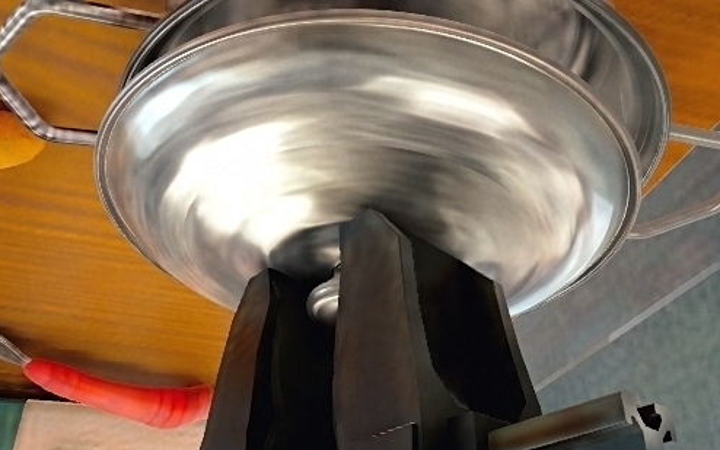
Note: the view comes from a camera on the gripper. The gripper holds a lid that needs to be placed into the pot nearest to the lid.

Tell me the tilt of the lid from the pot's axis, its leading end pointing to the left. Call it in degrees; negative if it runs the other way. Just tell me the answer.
-2
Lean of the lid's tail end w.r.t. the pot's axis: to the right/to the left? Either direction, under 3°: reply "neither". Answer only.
neither
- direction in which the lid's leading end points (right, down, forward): [0.07, -0.84, 0.54]
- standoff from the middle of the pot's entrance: 8.6 mm
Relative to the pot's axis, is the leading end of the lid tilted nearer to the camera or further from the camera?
further
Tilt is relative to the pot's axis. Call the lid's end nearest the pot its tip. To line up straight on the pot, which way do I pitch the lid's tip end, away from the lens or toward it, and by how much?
Toward the lens, 2°
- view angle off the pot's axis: 54°
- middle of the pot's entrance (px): [388, 163]
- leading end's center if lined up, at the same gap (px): [388, 201]
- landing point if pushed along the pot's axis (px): [366, 162]
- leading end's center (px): [365, 201]
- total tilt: 3°
